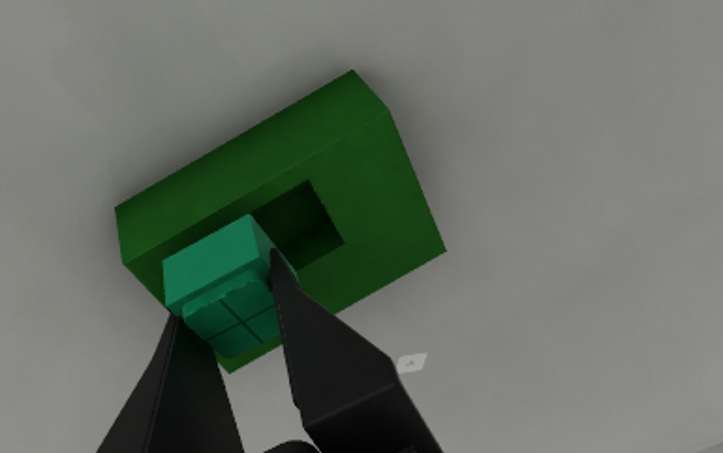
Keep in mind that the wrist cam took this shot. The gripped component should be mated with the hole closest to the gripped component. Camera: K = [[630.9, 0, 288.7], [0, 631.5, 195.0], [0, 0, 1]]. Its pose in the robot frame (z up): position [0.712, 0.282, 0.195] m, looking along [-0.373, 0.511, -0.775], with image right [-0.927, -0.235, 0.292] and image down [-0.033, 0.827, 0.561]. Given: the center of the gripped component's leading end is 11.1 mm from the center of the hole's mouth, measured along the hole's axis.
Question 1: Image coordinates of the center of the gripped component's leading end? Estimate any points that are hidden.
(231, 265)
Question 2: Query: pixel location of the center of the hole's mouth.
(284, 237)
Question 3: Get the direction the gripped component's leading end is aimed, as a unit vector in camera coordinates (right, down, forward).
[-0.20, -0.61, 0.76]
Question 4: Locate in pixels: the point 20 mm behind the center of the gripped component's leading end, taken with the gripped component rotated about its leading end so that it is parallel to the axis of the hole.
(246, 308)
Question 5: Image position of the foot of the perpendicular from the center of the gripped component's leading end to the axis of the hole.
(293, 258)
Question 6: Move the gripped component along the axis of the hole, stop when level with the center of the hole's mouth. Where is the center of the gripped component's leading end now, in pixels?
(224, 244)
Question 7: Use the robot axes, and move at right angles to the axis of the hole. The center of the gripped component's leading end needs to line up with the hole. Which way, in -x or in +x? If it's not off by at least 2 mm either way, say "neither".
-x
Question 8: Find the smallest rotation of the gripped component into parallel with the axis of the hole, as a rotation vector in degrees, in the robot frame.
[4, -4, 0]
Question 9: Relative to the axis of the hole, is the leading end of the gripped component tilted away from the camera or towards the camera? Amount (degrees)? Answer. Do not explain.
Towards, 1.4°
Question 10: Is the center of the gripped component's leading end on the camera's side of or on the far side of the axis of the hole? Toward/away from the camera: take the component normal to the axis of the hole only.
Camera's side
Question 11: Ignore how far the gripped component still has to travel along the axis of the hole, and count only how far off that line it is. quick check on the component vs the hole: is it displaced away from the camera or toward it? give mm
toward the camera, 7.6 mm
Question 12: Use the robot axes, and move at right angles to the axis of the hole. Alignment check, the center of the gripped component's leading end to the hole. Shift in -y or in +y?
-y
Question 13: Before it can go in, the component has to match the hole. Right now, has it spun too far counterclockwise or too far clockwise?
counterclockwise
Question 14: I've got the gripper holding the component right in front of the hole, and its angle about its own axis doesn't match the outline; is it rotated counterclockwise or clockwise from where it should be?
It's rotated 3.3° counterclockwise from where it should be.
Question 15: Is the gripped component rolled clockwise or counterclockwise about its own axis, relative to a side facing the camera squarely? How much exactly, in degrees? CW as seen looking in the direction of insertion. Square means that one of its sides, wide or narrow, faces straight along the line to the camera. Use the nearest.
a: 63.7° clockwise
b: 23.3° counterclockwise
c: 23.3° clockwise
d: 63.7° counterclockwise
b
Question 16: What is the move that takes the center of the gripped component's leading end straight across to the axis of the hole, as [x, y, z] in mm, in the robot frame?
[-21.2, -3.1, 0.0]
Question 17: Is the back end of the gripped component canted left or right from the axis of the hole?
Left
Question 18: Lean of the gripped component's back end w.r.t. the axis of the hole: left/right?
Left
